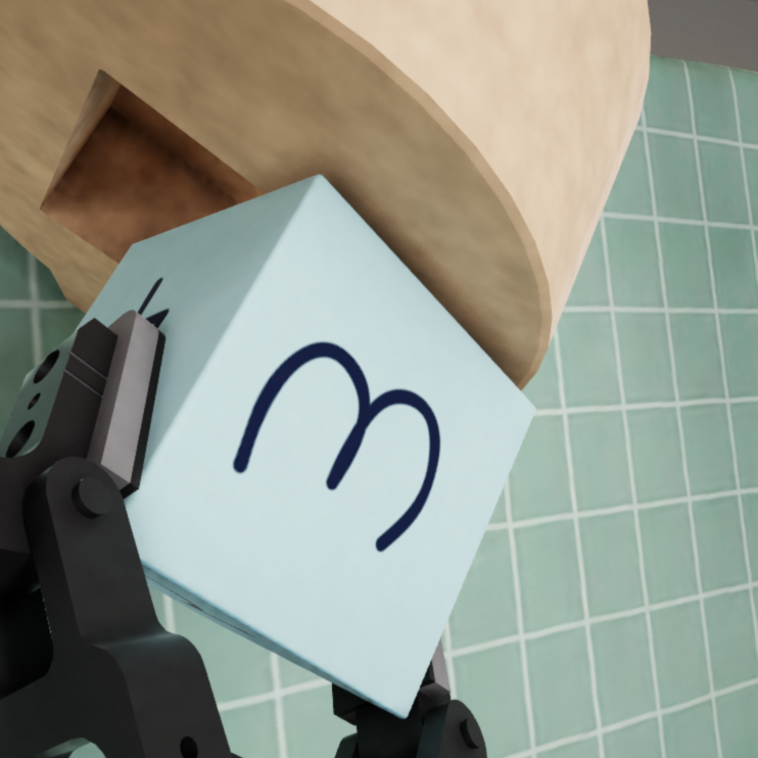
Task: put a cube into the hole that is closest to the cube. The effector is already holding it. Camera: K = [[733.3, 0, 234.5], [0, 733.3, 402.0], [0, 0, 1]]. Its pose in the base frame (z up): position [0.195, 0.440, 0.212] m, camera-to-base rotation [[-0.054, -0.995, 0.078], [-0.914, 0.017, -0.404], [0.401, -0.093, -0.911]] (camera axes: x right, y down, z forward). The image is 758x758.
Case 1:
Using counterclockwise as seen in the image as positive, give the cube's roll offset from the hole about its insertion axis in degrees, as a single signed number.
-12
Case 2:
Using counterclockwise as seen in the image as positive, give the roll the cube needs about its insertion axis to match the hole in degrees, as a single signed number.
12
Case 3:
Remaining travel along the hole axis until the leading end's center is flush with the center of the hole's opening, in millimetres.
3.4 mm
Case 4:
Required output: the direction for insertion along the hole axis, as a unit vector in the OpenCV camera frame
[0.45, -0.85, 0.28]
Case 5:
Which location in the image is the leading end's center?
(318, 318)
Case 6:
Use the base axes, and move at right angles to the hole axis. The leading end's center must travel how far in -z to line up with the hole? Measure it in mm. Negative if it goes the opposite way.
14.2
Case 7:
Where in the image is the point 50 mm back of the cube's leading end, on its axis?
(209, 518)
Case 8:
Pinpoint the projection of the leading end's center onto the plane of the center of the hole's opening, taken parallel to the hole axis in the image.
(325, 306)
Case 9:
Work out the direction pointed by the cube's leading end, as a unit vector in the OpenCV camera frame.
[0.47, -0.83, 0.29]
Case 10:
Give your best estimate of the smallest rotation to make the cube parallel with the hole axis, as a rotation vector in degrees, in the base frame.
[0, 0, 1]
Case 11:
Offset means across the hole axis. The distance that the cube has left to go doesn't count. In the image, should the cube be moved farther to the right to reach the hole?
No
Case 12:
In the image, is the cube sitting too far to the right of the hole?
Yes
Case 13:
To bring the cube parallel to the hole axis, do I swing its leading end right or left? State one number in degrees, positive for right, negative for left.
-1
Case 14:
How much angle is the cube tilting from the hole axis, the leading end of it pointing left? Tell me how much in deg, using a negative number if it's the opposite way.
-1
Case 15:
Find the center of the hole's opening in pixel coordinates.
(196, 247)
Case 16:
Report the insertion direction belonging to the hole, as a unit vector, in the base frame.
[0.84, -0.54, 0.00]
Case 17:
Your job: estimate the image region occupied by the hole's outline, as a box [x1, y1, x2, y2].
[39, 67, 401, 355]
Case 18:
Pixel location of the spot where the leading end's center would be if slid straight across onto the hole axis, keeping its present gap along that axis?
(189, 259)
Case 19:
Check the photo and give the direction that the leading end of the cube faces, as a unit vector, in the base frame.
[0.83, -0.56, 0.00]
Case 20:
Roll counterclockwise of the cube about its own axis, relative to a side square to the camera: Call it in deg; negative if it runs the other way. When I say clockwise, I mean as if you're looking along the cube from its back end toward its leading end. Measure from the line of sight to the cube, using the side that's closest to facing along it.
-32
